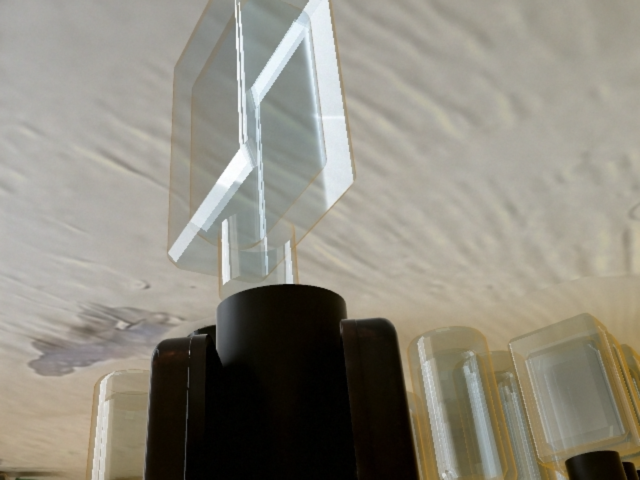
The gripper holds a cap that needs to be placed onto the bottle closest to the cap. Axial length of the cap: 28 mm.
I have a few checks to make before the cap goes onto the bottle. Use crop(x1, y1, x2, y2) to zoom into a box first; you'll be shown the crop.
crop(110, 130, 460, 480)
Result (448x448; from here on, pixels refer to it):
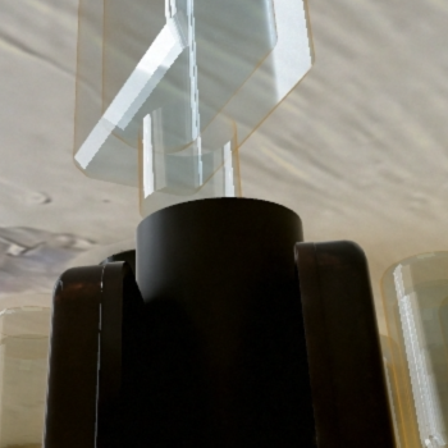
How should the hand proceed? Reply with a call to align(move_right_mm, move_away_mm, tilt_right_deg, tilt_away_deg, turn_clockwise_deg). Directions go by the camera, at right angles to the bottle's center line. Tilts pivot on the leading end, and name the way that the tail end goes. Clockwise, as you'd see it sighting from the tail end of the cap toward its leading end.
align(-3.2, 3.5, 0, -5, 0)
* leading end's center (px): (219, 231)
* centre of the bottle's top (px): (191, 209)
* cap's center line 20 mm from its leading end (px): (228, 408)
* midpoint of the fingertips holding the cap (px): (218, 292)
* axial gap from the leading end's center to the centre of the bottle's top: 5.1 mm
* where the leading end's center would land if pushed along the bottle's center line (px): (217, 193)
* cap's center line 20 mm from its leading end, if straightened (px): (230, 404)
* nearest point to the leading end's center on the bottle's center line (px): (192, 246)
